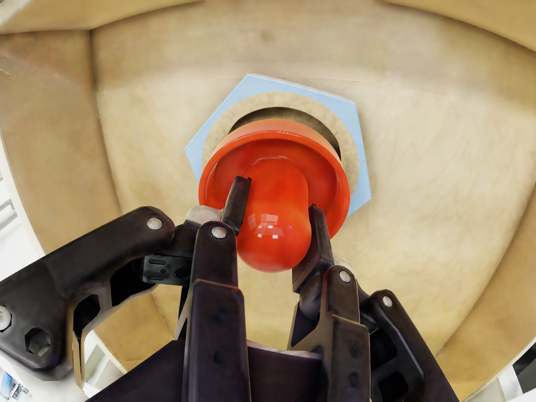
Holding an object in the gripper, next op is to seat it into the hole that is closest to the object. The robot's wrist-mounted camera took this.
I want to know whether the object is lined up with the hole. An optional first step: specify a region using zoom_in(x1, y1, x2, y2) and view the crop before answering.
zoom_in(140, 90, 370, 320)
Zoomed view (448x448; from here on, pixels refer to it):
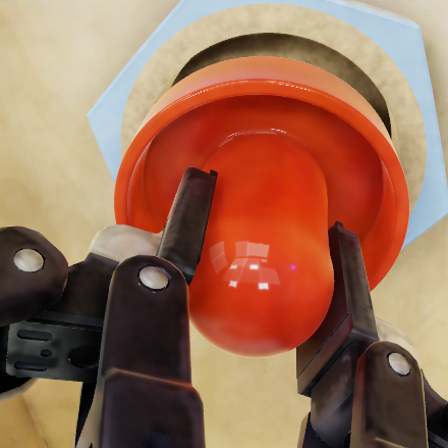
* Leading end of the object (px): [262, 185]
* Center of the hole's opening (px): [270, 162]
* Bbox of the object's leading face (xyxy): [131, 55, 395, 286]
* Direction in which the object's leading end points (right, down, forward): [0.06, -0.55, 0.83]
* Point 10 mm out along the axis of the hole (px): [267, 176]
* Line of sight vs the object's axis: 29.9°
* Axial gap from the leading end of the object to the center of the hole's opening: 9.6 mm
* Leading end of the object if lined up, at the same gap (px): [267, 175]
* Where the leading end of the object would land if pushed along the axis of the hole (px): [266, 171]

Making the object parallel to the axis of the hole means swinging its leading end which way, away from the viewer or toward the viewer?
Away

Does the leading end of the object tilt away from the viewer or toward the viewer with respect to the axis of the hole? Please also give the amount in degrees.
Toward, 4.1°

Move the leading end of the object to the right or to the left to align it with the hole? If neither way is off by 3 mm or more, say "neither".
neither

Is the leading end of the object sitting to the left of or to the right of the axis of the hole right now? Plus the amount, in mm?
Left, 0.5 mm

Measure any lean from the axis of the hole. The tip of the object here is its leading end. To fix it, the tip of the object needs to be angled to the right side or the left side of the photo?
It needs to be angled to the right side.

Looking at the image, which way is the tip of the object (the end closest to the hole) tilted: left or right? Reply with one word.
left

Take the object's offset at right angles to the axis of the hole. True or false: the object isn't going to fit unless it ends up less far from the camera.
True

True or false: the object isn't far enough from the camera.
False
